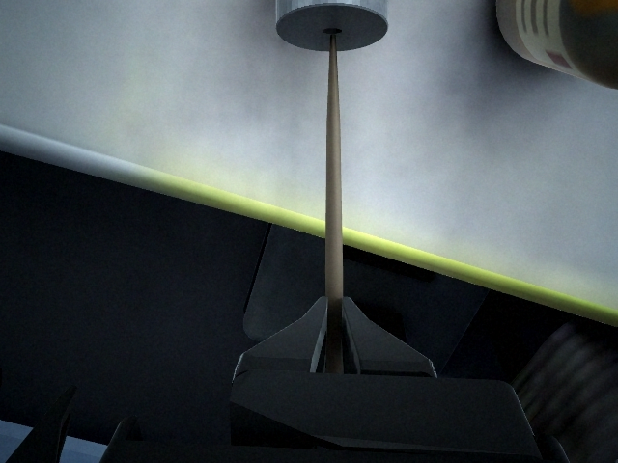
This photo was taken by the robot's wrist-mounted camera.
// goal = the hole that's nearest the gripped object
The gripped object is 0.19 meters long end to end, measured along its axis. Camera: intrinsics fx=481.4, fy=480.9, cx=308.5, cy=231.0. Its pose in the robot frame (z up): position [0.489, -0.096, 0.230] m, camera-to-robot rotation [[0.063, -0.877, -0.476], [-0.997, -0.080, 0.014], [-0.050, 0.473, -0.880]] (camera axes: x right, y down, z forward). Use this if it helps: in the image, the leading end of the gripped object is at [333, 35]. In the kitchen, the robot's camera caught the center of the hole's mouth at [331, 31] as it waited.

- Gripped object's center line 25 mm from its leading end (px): [333, 99]
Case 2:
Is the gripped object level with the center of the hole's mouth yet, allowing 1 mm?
Yes
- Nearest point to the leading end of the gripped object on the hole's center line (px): [331, 32]
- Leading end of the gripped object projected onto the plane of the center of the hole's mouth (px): [333, 34]
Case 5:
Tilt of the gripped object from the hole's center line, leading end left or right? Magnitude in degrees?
1° left
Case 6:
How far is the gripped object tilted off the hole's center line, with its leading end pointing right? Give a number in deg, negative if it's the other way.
-1
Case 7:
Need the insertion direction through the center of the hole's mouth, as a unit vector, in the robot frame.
[0.88, 0.07, -0.47]
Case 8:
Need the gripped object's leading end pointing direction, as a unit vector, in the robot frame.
[0.92, 0.09, -0.39]
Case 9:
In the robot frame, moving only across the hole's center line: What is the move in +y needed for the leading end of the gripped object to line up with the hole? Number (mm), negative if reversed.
0.6
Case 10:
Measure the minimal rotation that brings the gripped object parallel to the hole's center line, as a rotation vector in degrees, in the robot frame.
[-1, 5, -1]
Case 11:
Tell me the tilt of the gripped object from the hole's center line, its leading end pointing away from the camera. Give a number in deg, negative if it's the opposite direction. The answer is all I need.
-5
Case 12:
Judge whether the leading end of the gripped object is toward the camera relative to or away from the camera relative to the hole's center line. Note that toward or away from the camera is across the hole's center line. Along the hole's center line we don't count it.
Away
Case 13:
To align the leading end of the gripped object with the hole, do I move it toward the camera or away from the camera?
Toward
